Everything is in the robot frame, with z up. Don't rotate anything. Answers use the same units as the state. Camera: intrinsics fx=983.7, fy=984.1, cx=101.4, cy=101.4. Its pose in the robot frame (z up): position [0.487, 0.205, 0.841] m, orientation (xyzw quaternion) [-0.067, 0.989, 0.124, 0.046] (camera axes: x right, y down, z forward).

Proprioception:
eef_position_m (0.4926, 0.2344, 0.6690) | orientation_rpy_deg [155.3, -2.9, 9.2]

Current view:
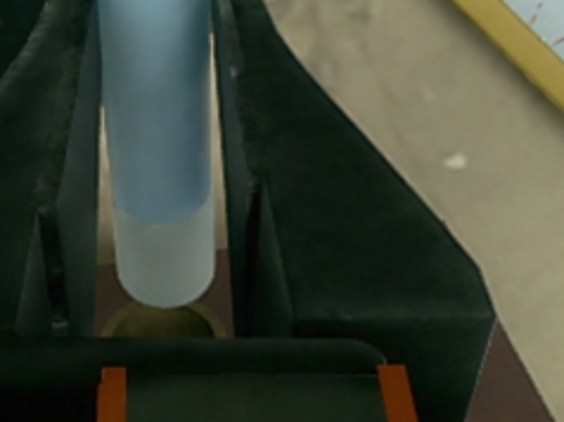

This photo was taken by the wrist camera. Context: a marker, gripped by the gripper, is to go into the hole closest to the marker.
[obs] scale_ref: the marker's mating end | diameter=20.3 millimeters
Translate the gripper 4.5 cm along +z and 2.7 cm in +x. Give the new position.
(0.5196, 0.2344, 0.7140)

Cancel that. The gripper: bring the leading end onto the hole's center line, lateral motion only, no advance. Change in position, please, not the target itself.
(0.0017, 0.0012, 0.0022)
